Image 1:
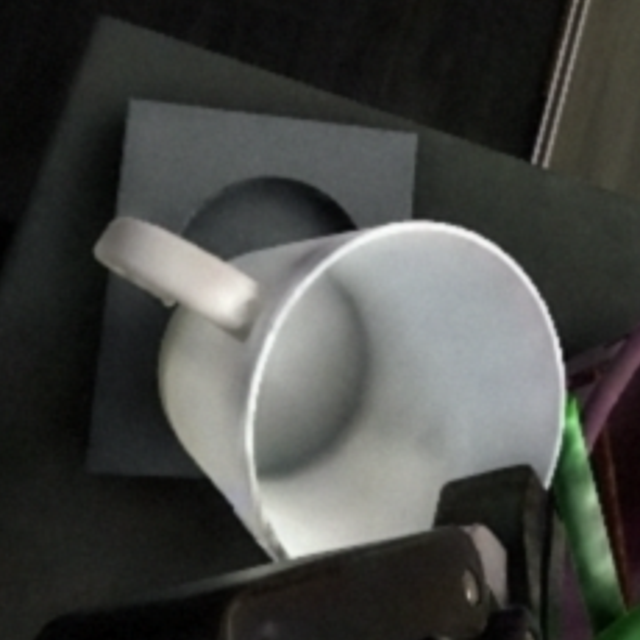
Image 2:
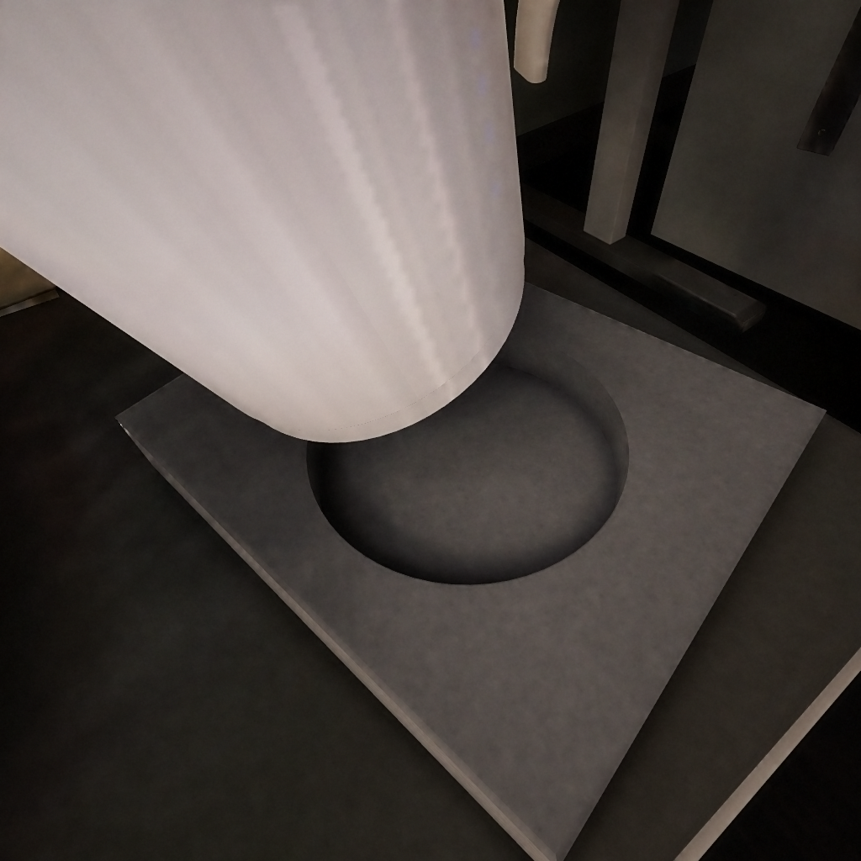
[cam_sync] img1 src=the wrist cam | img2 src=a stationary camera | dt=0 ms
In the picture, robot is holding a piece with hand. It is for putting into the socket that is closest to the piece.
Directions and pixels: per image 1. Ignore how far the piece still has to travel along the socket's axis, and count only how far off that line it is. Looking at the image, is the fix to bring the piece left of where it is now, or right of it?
The fix is to bring it right.
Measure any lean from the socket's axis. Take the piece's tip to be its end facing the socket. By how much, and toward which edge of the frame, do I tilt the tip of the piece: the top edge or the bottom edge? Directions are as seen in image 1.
2° toward the bottom edge
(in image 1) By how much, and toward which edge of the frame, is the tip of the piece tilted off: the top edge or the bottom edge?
2° toward the top edge
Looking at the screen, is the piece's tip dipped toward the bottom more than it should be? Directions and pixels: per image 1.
No
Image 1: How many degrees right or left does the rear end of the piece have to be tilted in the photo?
18° left.
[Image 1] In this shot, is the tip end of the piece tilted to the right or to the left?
It's tilted to the left.
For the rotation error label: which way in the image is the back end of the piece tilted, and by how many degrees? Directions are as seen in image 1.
Right, 18°
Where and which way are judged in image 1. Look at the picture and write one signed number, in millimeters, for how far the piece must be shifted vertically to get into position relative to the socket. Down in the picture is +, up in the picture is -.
-25.2 mm
